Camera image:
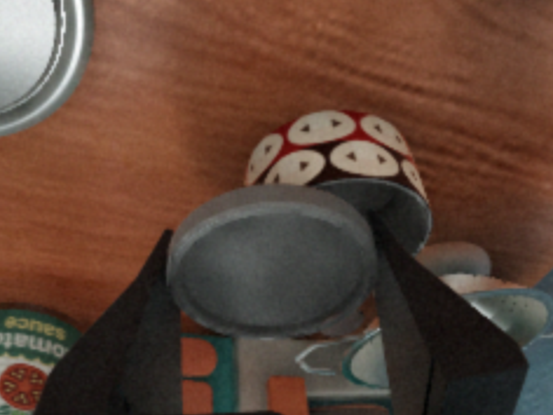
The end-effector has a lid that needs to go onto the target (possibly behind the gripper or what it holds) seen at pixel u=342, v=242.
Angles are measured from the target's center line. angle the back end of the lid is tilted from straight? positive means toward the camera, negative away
+7°

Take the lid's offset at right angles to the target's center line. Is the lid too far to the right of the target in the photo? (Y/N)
N

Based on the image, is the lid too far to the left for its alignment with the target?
Yes
